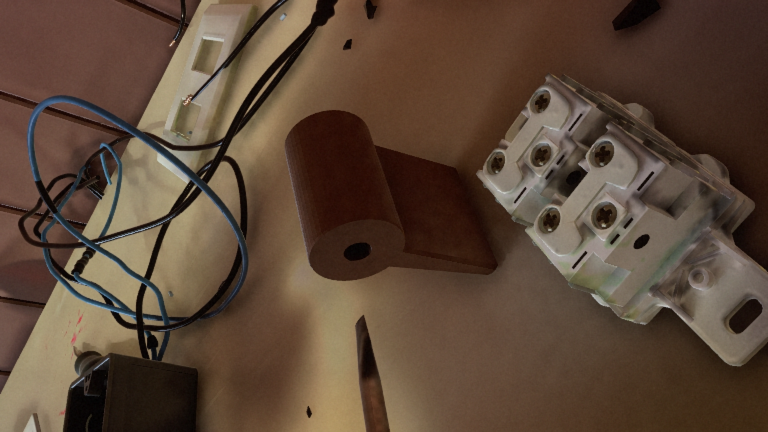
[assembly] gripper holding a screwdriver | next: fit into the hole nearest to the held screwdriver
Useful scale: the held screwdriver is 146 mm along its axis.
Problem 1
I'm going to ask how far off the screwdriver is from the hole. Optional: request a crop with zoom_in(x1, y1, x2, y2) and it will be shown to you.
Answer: zoom_in(180, 92, 520, 432)
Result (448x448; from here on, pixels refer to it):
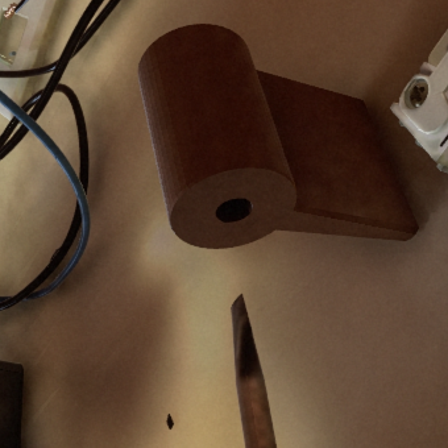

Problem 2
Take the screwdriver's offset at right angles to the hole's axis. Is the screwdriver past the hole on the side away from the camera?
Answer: No

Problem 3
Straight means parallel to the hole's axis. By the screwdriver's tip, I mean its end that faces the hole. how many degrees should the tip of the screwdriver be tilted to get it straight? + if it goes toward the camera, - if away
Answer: +15°

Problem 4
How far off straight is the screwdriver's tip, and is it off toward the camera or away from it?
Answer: 15°, away from the camera

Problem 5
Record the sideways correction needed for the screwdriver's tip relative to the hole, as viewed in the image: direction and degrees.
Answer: Left, 3°

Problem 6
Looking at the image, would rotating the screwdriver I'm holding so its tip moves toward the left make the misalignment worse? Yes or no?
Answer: No

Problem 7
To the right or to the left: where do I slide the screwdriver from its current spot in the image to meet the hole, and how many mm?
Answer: To the right, 4.0 mm

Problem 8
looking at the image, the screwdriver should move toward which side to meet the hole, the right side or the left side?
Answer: the right side

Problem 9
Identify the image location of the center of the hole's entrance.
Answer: (234, 210)

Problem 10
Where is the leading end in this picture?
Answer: (236, 300)

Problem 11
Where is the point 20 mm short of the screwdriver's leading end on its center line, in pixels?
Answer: (250, 386)

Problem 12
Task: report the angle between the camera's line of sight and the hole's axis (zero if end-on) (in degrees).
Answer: 54

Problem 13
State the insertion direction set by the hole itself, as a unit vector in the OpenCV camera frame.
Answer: [-0.24, -0.75, 0.62]

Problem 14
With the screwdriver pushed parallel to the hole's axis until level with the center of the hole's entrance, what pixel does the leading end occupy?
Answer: (210, 198)
